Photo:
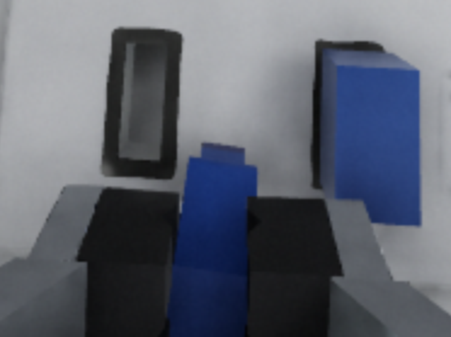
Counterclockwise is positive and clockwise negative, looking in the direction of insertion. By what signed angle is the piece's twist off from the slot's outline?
-5°
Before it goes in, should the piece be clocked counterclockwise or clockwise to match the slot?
counterclockwise
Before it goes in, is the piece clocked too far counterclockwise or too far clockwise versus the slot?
clockwise
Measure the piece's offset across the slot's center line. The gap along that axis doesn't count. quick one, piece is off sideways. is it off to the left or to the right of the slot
to the right
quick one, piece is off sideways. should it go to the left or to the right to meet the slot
to the left
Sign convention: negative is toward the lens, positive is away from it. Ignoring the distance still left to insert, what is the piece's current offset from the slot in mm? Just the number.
8.5
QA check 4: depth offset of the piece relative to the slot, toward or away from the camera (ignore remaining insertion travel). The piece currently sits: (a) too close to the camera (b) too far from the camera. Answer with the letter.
b
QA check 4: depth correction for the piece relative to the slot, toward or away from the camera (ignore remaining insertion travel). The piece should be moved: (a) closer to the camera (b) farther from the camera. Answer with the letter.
a
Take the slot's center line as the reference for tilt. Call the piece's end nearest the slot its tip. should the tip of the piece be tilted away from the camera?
yes
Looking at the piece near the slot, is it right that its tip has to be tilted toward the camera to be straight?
No
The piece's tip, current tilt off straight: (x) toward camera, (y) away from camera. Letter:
x
